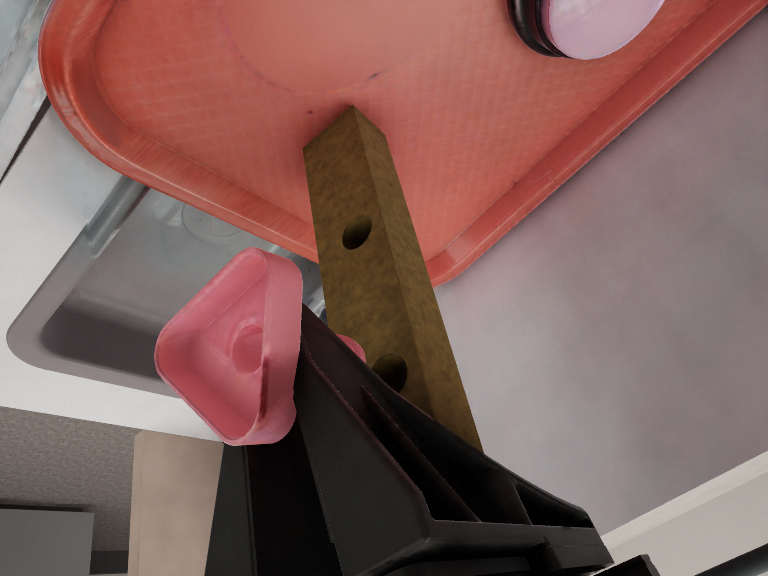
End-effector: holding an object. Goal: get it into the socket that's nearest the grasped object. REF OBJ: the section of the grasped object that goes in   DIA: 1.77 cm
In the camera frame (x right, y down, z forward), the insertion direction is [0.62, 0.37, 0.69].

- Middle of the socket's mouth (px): [387, 376]
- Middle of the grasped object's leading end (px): [349, 363]
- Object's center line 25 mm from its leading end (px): [299, 356]
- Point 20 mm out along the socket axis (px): [352, 362]
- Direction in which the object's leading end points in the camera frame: [0.55, 0.21, 0.81]
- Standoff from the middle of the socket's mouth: 24.7 mm
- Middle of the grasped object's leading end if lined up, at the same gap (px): [343, 358]
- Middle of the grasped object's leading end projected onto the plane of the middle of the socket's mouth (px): [393, 380]

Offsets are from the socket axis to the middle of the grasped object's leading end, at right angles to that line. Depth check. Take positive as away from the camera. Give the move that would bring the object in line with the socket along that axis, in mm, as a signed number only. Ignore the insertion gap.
+3.4

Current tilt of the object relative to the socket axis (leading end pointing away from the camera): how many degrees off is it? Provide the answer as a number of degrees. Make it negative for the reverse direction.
9

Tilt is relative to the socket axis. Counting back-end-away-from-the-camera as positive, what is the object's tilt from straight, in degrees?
-9 degrees

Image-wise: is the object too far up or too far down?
Too far down

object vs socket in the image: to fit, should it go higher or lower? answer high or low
high

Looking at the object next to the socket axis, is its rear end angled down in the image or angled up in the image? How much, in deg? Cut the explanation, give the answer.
Down, 8 degrees

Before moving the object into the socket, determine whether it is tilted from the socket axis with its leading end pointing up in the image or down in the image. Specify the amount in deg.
Up, 8 degrees
